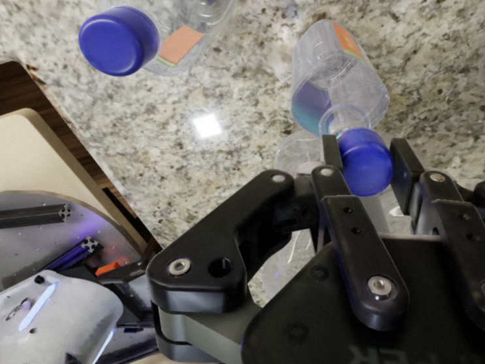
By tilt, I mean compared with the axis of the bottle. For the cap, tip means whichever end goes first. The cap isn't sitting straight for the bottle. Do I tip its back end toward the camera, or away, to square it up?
Away
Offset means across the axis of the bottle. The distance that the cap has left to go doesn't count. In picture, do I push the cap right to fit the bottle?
No
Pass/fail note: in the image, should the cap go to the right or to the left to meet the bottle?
To the left
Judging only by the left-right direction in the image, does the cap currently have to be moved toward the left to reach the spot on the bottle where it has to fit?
Yes
